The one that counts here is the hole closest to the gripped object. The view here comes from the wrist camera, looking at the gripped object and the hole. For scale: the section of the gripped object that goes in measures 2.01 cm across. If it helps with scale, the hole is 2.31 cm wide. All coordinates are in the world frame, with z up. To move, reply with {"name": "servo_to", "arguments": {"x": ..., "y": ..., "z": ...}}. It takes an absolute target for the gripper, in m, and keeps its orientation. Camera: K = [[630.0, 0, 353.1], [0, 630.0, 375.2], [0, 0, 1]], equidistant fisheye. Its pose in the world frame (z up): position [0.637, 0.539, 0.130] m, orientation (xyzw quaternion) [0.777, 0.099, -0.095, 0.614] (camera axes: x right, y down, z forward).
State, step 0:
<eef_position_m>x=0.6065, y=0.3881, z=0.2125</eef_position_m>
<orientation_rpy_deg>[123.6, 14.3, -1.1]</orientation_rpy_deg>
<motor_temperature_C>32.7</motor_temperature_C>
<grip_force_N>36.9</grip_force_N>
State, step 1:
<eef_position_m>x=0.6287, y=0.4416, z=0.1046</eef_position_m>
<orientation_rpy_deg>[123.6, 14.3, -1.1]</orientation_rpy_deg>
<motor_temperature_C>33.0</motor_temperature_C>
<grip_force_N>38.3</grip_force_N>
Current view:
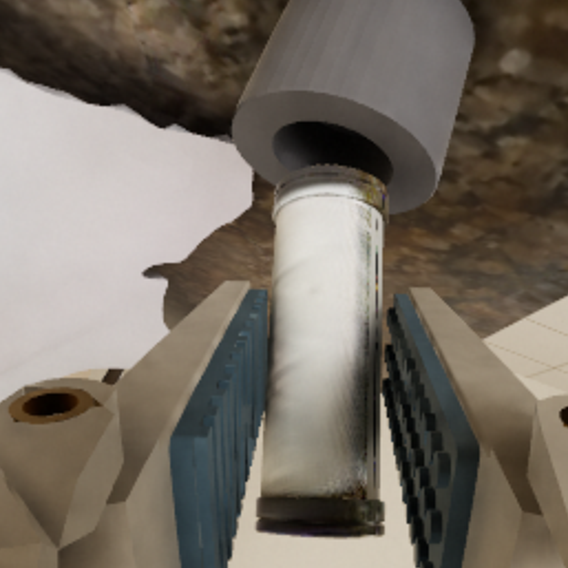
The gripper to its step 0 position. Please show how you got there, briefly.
Now at x=0.6287, y=0.4416, z=0.1046
Move by x=-0.0222, y=-0.0535, z=0.1079
x: 0.6287 - 0.0222 = 0.6065
y: 0.4416 - 0.0535 = 0.3881
z: 0.1046 + 0.1079 = 0.2125
=> {"name": "servo_to", "arguments": {"x": 0.6065, "y": 0.3881, "z": 0.2125}}
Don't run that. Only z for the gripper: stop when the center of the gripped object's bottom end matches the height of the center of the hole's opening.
{"name": "servo_to", "arguments": {"x": 0.6287, "y": 0.4416, "z": 0.0975}}
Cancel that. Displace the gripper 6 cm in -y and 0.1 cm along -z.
{"name": "servo_to", "arguments": {"x": 0.6287, "y": 0.3816, "z": 0.1036}}
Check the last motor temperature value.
33.0 C
